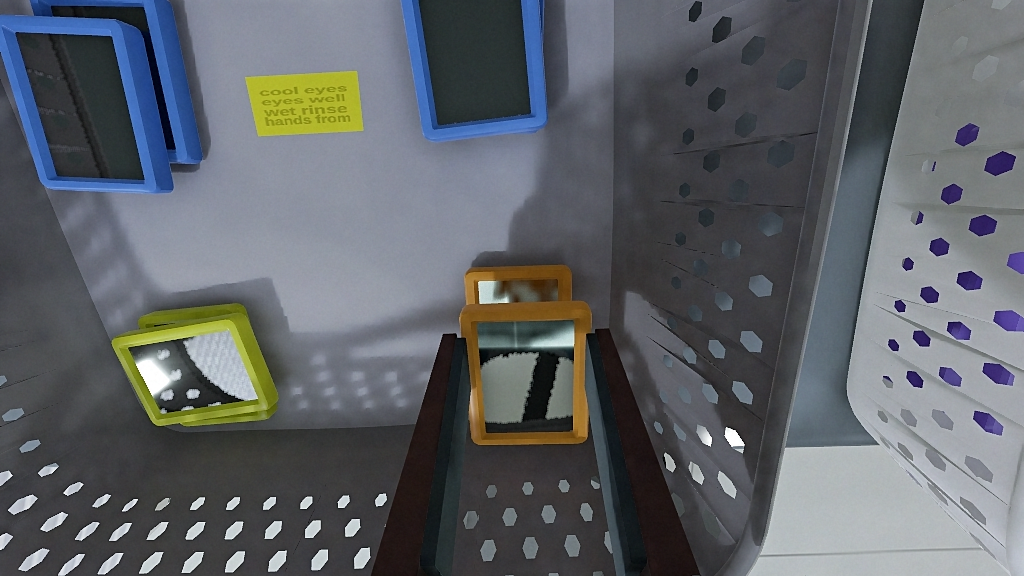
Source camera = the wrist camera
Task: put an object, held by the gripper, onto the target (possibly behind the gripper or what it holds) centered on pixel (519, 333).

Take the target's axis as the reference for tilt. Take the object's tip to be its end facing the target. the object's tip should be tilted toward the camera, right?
no
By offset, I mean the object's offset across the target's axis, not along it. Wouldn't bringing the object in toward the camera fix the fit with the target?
Yes
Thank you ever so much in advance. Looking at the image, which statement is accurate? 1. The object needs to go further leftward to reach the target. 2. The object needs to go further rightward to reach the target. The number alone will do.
1
